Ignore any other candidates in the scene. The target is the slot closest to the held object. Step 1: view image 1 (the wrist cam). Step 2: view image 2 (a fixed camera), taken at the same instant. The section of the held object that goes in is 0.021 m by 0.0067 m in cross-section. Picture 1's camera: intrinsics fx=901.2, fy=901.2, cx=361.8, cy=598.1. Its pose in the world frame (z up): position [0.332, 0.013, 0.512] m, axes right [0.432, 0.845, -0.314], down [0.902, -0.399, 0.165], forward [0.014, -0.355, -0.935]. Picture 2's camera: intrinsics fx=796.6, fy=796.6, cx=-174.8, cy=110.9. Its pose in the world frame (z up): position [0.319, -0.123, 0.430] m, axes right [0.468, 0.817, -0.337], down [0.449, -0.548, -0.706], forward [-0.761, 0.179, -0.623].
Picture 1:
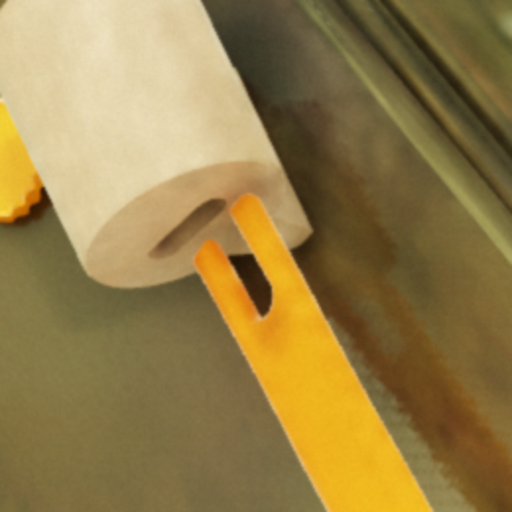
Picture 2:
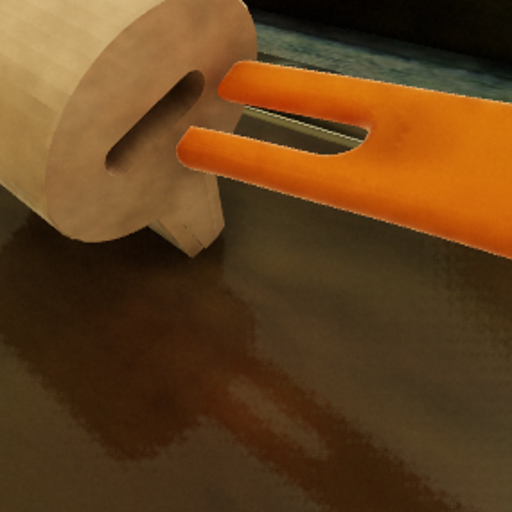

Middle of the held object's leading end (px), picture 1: (223, 226)
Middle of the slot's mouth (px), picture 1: (187, 229)
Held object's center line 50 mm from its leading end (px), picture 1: (326, 412)
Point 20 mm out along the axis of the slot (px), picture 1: (227, 313)
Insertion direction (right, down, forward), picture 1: [-0.43, -0.90, -0.01]
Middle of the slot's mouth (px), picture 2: (155, 124)
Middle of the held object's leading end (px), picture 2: (207, 111)
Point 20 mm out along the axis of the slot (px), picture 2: (263, 187)
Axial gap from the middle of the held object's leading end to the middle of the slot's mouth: 4 mm
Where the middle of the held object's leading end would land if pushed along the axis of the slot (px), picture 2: (189, 102)
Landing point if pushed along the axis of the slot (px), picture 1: (216, 211)

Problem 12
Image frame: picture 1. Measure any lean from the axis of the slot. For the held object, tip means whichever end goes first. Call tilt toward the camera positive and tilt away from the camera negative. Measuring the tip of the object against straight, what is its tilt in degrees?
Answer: -15°

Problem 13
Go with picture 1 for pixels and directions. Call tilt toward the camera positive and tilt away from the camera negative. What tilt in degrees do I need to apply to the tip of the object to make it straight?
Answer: +15°

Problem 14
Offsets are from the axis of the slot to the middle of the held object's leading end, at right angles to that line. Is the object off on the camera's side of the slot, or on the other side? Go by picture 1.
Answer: the camera's side

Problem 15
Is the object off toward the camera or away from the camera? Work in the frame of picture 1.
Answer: toward the camera
